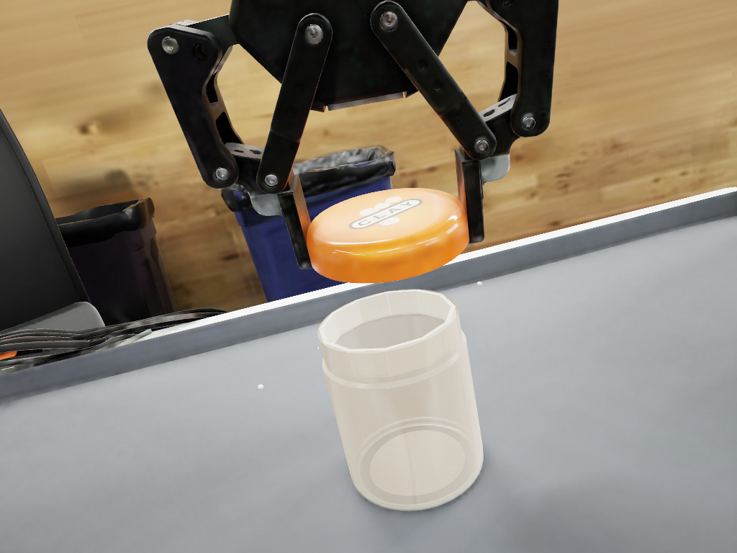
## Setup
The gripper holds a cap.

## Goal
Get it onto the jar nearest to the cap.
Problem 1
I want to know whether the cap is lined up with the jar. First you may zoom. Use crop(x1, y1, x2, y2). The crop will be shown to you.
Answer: crop(260, 160, 530, 430)
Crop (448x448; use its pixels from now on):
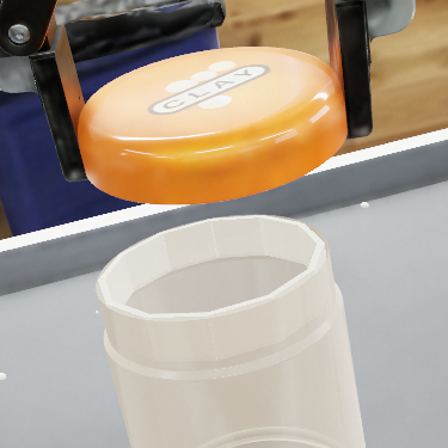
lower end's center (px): (214, 141)
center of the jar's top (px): (209, 261)
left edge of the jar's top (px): (98, 283)
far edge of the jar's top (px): (202, 220)
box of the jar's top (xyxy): [99, 215, 322, 317]
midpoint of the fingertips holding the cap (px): (217, 169)
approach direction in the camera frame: [0.20, 0.92, 0.33]
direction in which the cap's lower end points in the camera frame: [0.17, 0.87, 0.45]

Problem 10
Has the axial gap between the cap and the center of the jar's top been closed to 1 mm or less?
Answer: no
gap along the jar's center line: 34 mm
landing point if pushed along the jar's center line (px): (236, 254)

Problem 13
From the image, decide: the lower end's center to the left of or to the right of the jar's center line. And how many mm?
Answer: right, 8 mm

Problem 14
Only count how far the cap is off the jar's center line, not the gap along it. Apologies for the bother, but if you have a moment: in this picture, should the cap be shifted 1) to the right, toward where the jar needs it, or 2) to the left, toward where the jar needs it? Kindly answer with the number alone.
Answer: 2

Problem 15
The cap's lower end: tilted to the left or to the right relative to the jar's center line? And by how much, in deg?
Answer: left, 1°

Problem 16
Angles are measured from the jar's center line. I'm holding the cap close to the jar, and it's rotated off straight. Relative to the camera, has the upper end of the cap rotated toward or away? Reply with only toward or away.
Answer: toward
